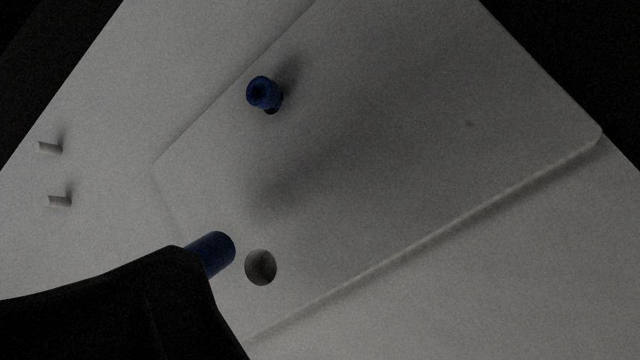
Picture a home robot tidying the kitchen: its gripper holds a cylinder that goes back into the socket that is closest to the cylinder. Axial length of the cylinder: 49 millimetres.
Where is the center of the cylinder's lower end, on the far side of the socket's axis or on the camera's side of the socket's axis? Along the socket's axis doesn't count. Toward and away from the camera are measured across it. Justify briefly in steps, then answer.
Leading end at (219, 248), socket at (259, 267)
Gap along the axis ≈ 25.4 mm
Pushed straight in, it lands at (251, 247)
Its miss has a component of 7.3 px away from the camera
Scale that way ≈ 1.91 px/mm
Offset = 7.3 / 1.91 = 3.8 mm
Final answer: Far side
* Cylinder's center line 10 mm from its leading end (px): (206, 256)
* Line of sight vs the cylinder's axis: 35°
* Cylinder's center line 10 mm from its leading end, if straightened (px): (204, 249)
